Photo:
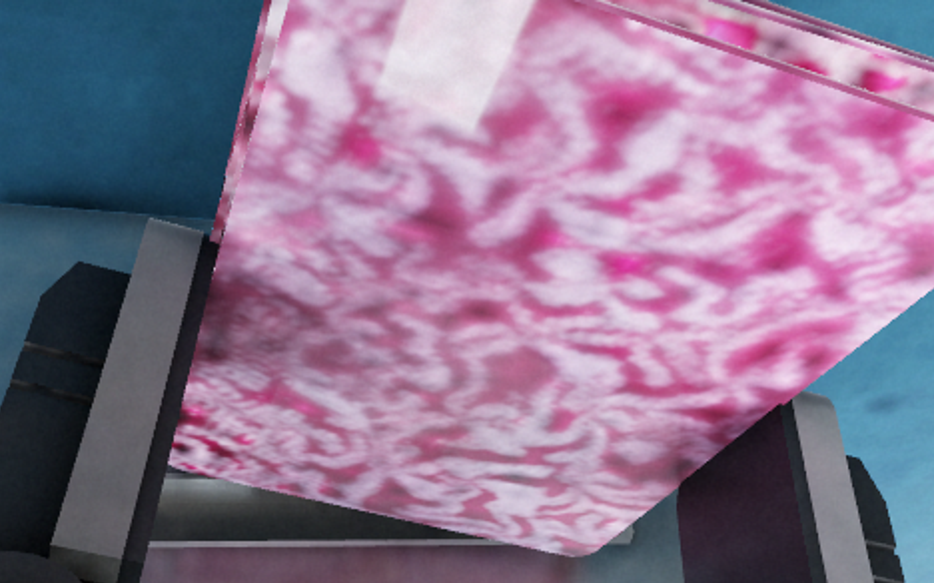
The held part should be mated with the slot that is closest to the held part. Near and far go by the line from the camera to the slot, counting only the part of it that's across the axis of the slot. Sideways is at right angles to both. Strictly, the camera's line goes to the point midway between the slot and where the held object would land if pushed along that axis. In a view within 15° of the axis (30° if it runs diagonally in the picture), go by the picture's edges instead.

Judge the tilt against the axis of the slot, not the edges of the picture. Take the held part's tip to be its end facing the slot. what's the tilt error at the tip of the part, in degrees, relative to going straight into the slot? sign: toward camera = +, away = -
-7°

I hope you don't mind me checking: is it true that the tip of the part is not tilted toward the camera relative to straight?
Yes

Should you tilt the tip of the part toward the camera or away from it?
toward

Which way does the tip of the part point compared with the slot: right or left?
Left

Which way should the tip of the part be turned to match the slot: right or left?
Right

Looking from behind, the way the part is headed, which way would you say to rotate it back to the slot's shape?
Counterclockwise.

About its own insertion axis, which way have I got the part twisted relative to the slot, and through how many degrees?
Clockwise, through 13 degrees.

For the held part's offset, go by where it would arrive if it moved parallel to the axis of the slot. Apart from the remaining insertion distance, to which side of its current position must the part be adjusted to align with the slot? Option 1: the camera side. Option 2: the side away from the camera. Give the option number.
1

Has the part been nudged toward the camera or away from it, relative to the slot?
Away from it
